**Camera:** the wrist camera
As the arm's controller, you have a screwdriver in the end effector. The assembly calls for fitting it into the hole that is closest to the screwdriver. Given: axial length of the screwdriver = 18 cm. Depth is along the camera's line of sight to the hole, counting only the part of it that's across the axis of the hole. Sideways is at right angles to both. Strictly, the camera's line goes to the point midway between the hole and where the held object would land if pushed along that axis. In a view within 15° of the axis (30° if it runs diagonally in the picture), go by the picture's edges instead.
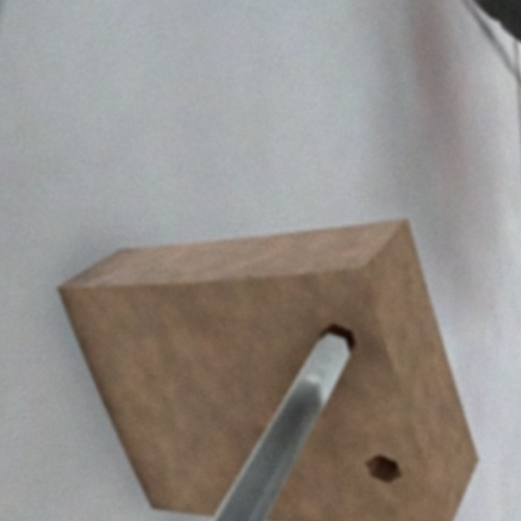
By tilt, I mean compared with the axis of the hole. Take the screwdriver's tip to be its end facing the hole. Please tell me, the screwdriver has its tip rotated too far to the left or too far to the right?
Too far to the left.

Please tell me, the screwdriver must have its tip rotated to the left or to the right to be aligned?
To the right.

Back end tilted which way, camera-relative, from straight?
Toward the camera.
